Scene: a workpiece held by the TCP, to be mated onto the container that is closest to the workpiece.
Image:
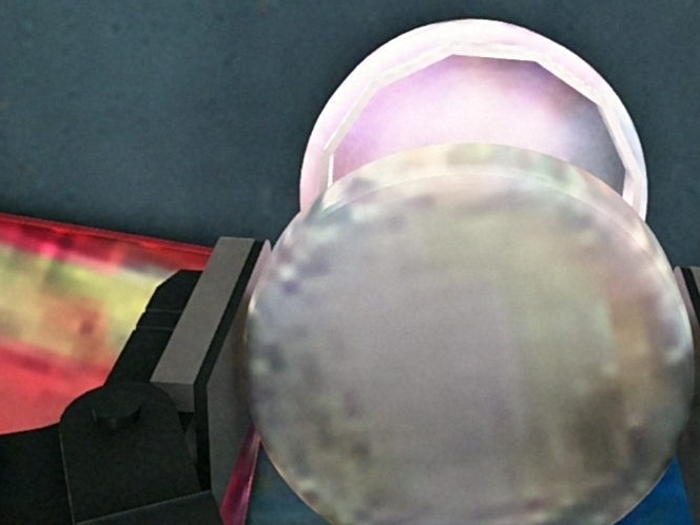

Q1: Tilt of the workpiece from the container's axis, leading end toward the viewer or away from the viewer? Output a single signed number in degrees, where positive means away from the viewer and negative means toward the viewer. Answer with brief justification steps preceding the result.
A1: Leading end at (470, 345)
10 mm back along its center line: (468, 384)
If it were straight, that would be at (473, 373)
The difference has a component of 10.5 px away from the viewer
At about 7.29 px/mm, that's 10.5 / 7.29 = 1.4 mm
Its tail end leans asin(1.4 / 10) = 8° that way, so its leading end points toward the viewer
Final answer: -8
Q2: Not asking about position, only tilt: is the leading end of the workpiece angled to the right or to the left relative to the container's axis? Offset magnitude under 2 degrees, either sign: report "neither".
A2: right
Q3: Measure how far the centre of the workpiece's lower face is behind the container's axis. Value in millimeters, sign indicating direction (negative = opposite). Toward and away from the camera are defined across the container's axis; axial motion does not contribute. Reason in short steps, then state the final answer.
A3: Leading end at (470, 345), container at (480, 209)
Gap along the axis ≈ 29.9 mm
Pushed straight on, it lands at (462, 278)
Its miss has a component of 65.5 px away from the viewer
Scale that way ≈ 5.87 px/mm
Offset = 65.5 / 5.87 = 11.2 mm
Final answer: 11.2
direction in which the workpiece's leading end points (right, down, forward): [0.01, -0.32, 0.95]
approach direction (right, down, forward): [-0.06, -0.17, 0.98]
